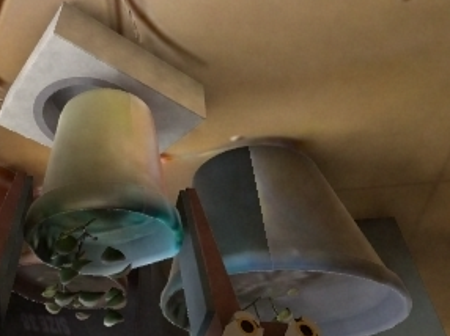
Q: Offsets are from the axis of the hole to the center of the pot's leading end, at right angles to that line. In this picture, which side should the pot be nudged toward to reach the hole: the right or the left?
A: It should be nudged toward the left.
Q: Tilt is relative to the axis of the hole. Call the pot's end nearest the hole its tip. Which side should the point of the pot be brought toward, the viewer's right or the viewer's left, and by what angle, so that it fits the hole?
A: The viewer's right, 5°
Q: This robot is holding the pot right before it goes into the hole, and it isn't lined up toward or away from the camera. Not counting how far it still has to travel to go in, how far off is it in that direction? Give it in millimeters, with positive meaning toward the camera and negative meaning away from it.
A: +20 mm
